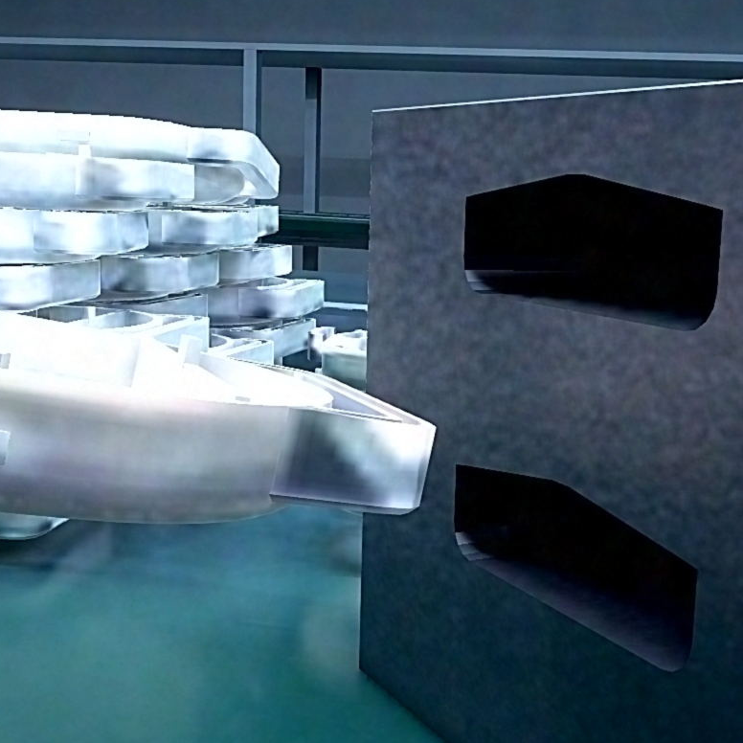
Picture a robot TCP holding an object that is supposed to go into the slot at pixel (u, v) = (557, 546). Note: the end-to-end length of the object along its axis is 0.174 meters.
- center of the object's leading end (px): [368, 437]
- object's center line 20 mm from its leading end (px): [218, 415]
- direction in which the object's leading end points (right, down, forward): [0.84, 0.16, 0.51]
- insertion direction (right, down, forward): [0.83, -0.05, 0.56]
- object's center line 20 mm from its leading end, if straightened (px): [218, 448]
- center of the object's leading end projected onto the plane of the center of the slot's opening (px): [539, 423]
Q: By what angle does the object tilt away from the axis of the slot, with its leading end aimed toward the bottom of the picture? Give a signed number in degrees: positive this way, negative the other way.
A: 12
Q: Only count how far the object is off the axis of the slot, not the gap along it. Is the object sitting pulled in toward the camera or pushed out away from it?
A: Pushed out away from the camera, 1.0 mm.
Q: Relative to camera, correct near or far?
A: Near
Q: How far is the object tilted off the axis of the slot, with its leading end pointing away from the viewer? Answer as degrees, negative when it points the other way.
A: -1
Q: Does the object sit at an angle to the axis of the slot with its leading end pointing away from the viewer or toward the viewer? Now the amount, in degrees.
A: 1 degree toward
